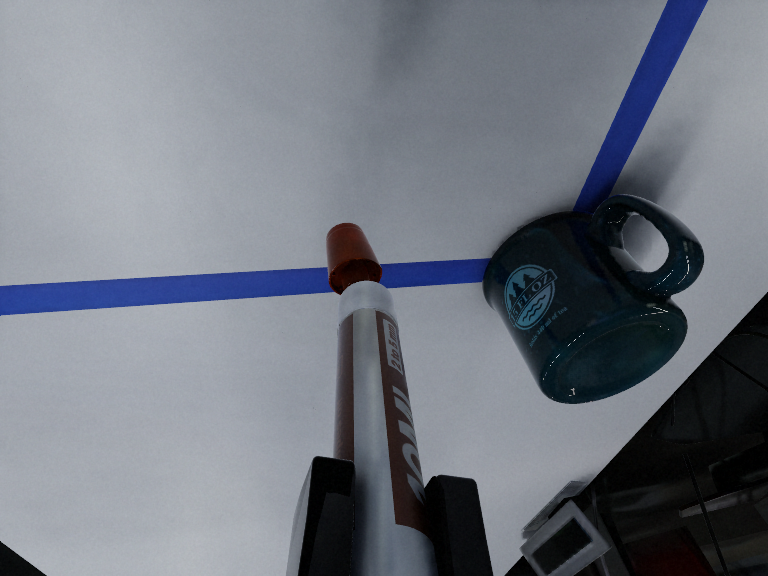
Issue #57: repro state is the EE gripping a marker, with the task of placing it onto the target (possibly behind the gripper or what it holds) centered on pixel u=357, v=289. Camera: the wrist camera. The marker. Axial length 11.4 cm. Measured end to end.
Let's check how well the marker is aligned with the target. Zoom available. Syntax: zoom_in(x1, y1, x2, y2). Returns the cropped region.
zoom_in(270, 210, 420, 360)
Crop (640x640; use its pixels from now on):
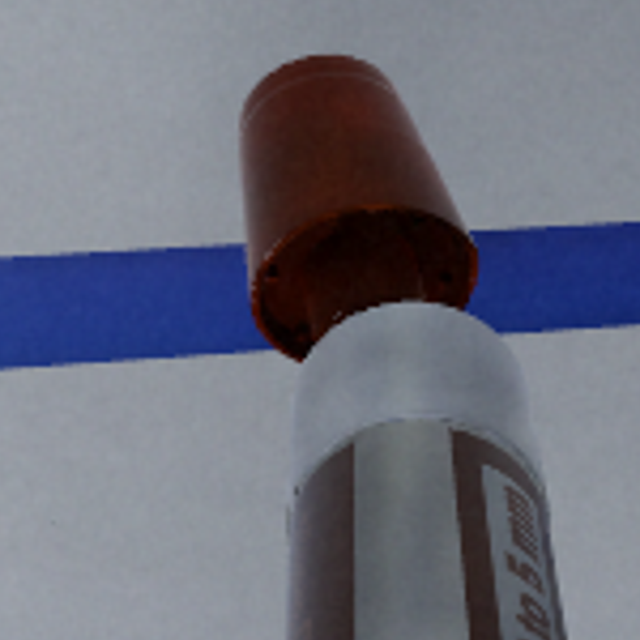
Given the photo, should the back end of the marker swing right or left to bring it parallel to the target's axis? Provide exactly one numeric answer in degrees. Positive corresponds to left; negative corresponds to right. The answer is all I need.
-6
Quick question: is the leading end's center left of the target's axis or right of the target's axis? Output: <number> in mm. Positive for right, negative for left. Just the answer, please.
+1.4
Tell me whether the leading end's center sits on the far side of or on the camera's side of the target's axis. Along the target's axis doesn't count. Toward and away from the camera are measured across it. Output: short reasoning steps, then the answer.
Leading end at (410, 405), target at (374, 338)
Gap along the axis ≈ 9.6 mm
Pushed straight on, it lands at (388, 318)
Its miss has a component of 15.8 px towards the camera
Scale that way ≈ 9.09 px/mm
Offset = 15.8 / 9.09 = 1.7 mm
Answer: camera's side
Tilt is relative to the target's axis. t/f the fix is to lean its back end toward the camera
false
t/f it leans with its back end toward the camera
true
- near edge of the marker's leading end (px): (388, 301)
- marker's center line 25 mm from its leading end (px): (423, 604)
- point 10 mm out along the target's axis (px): (397, 429)
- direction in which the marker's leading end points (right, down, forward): [-0.07, -0.47, 0.88]
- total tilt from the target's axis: 18 deg
